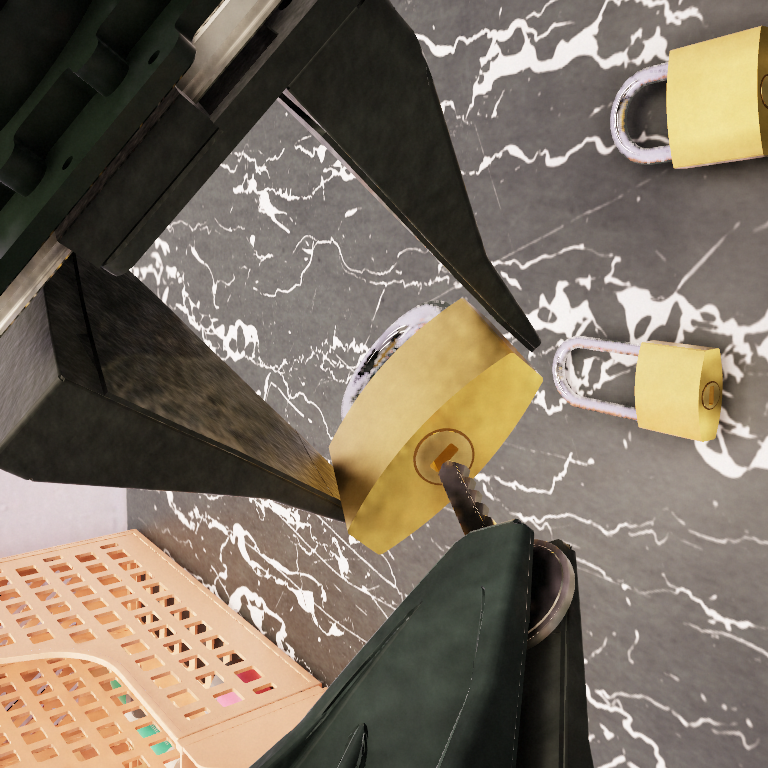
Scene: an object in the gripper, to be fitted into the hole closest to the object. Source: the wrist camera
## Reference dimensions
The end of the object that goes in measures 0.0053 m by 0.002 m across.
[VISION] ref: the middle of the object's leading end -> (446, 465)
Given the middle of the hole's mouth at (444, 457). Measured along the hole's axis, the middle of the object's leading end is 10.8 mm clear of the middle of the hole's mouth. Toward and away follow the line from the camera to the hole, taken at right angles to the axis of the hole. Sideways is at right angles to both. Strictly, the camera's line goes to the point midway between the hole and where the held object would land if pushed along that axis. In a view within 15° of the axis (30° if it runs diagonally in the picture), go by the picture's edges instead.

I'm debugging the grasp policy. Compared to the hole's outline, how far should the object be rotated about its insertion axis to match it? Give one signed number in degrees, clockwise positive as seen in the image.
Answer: -10°
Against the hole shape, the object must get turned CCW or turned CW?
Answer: CCW
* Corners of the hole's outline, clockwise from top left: (450, 442), (459, 448), (438, 473), (428, 466)
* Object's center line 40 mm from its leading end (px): (526, 633)
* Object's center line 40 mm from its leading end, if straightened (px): (513, 593)
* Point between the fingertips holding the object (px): (474, 556)
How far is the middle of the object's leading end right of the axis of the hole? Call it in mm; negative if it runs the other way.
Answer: -0.3
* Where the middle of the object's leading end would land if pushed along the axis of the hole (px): (433, 440)
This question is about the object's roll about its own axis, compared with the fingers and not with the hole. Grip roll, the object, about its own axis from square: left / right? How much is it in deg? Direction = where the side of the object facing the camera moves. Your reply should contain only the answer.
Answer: Right, 8°
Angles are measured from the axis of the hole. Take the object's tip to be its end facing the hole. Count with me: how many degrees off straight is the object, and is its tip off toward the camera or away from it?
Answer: 11 degrees, toward the camera.
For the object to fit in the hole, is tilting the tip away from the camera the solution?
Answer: Yes
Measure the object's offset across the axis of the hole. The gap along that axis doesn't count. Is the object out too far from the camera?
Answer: No
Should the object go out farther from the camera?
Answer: Yes
